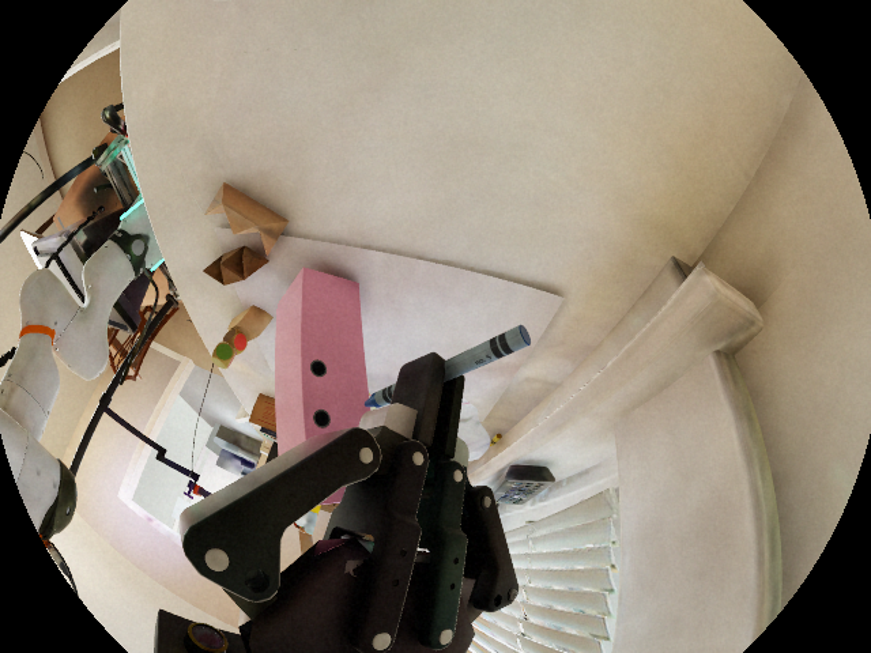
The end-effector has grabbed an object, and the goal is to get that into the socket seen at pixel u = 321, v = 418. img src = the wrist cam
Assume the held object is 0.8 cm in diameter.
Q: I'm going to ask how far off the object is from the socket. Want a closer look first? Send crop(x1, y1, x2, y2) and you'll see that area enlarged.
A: crop(280, 330, 420, 470)
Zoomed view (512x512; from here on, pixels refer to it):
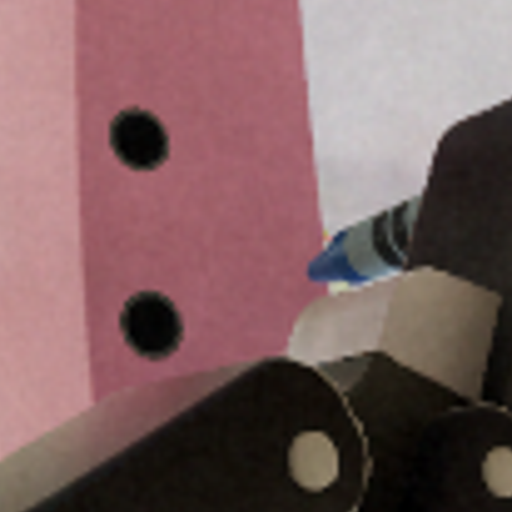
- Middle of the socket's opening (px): (152, 325)
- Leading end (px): (311, 273)
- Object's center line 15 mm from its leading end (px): (377, 246)
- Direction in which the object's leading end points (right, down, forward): [-0.74, 0.41, 0.54]
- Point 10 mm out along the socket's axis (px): (178, 313)
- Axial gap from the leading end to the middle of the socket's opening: 29.3 mm
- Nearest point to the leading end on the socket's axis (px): (238, 287)
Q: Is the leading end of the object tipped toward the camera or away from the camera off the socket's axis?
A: Toward
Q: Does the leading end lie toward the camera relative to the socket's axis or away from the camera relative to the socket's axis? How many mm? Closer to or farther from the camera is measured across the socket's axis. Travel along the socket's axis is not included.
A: Away, 12.1 mm
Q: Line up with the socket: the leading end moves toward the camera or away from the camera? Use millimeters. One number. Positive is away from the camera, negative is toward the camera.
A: -12.1
